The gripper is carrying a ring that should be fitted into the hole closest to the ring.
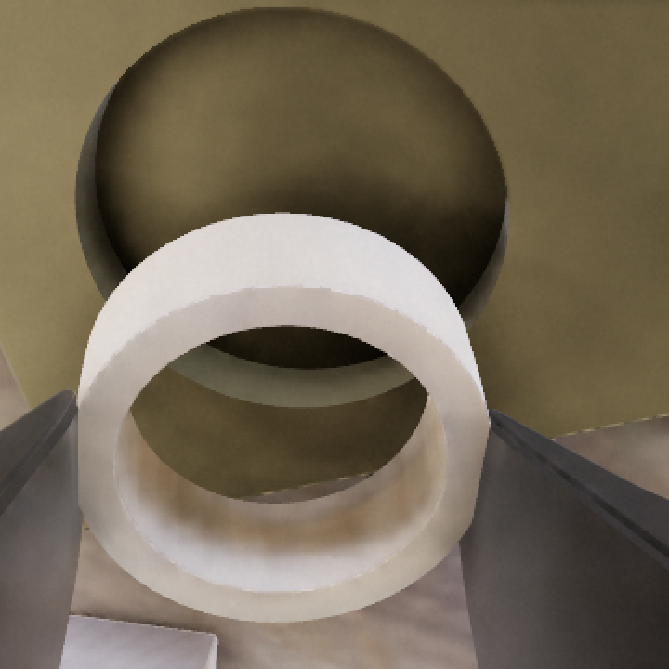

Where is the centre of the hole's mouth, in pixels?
(288, 221)

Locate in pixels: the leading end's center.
(278, 383)

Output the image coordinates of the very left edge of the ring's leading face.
(85, 349)

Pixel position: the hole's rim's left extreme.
(77, 164)

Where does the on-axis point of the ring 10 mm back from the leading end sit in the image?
(281, 438)

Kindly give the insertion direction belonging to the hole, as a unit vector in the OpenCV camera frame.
[0.11, -0.47, 0.88]

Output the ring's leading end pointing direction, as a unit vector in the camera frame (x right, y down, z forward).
[-0.04, -0.52, 0.85]

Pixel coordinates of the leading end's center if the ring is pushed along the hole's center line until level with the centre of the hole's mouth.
(286, 352)

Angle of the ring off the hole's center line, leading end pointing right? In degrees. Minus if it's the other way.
-9.0

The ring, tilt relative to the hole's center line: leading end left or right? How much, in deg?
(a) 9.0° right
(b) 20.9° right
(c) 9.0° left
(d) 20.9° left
c

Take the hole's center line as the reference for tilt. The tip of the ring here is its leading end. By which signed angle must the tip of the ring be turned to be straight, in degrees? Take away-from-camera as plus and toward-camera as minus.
+1.5°

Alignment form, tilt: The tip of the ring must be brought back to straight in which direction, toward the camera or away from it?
The tip must be brought back 1.5° away from the camera.

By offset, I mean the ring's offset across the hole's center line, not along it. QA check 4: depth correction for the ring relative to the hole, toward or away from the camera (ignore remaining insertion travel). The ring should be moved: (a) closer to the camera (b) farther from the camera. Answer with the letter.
a
